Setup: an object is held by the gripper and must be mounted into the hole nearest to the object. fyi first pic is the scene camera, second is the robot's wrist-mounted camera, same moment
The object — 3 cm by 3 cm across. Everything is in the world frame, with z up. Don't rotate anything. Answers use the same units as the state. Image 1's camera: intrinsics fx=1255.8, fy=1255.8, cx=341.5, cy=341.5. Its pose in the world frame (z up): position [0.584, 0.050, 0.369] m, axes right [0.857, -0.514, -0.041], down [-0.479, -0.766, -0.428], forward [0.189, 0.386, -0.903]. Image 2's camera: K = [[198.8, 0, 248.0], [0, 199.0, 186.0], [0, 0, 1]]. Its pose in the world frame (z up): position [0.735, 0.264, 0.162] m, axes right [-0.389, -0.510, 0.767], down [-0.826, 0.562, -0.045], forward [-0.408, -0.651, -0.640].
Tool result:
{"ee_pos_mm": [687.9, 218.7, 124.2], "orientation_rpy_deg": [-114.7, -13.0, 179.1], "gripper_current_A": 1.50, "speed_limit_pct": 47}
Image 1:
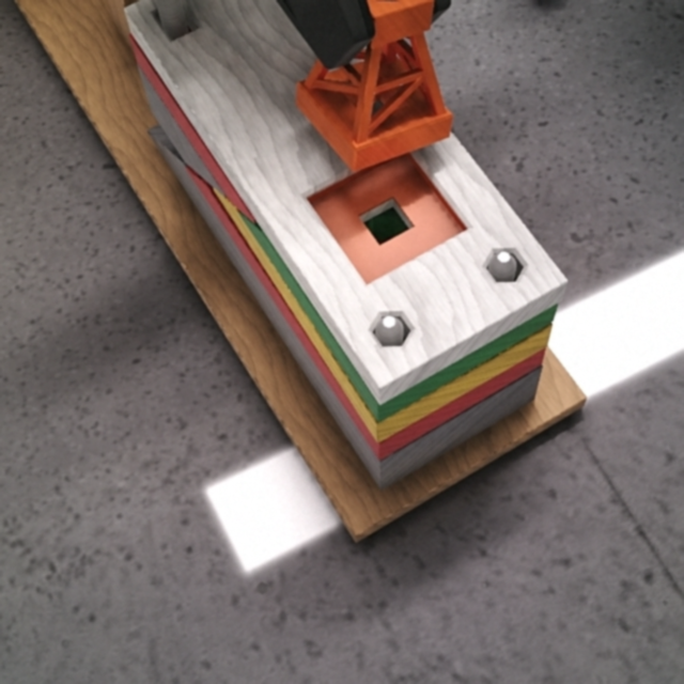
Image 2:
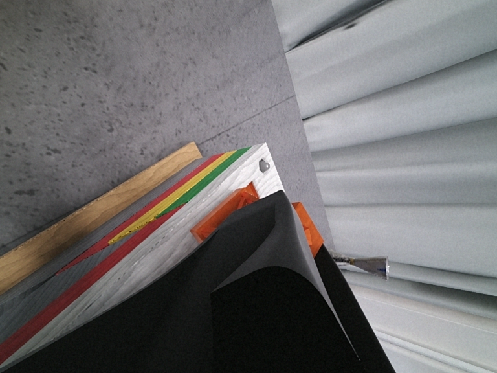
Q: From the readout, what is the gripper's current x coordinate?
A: 687.9
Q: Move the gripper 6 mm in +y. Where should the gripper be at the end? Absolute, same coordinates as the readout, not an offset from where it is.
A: [687.9, 224.7, 124.2]
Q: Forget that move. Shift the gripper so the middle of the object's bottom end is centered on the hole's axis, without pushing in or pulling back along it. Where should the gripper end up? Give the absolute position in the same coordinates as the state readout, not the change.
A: [679.0, 197.5, 124.2]
